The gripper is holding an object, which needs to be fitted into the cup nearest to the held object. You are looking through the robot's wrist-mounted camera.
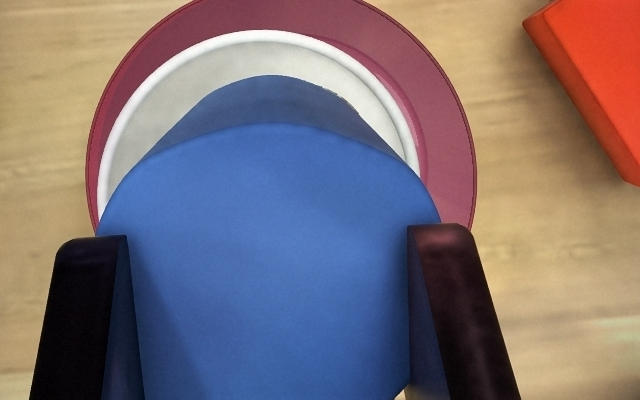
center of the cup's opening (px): (254, 196)
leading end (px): (273, 165)
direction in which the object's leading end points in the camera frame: [-0.08, -0.23, 0.97]
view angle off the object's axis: 11°

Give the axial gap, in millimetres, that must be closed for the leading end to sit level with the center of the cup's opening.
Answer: Unclear from nearly end-on: probably 5 to 24 mm. A look from the side would help.
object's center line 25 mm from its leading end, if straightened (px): (252, 179)
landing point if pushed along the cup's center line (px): (286, 155)

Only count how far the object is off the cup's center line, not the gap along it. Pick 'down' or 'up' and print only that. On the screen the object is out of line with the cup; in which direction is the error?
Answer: up

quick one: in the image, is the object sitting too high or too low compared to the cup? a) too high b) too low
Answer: a

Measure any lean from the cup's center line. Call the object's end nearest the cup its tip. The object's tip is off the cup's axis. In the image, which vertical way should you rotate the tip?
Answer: Down

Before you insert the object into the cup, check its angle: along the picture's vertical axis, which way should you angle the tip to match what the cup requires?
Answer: Down

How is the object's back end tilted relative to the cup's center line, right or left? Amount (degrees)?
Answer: right, 9°
